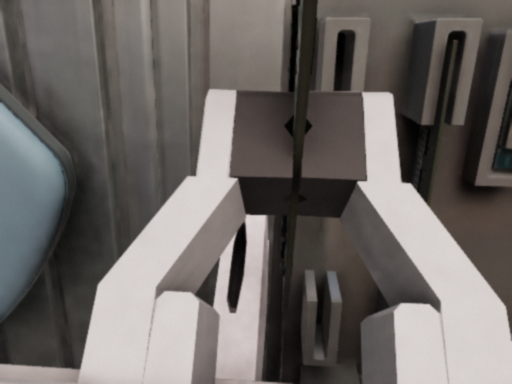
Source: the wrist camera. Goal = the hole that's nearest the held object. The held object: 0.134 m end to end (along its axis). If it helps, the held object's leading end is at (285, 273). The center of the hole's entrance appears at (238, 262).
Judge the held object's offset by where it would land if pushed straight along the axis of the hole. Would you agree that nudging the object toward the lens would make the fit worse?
Yes

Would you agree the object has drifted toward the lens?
Yes

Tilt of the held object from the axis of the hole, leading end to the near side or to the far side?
far side

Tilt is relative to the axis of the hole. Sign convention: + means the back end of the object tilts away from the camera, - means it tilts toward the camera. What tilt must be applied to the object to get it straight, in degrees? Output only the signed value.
+2

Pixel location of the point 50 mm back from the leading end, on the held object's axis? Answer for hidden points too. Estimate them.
(292, 178)

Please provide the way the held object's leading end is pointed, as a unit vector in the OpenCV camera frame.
[0.03, 0.59, 0.81]

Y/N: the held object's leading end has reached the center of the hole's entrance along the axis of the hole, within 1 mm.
yes

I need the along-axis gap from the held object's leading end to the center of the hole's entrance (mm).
1 mm

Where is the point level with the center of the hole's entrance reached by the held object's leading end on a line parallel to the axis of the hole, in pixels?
(285, 274)
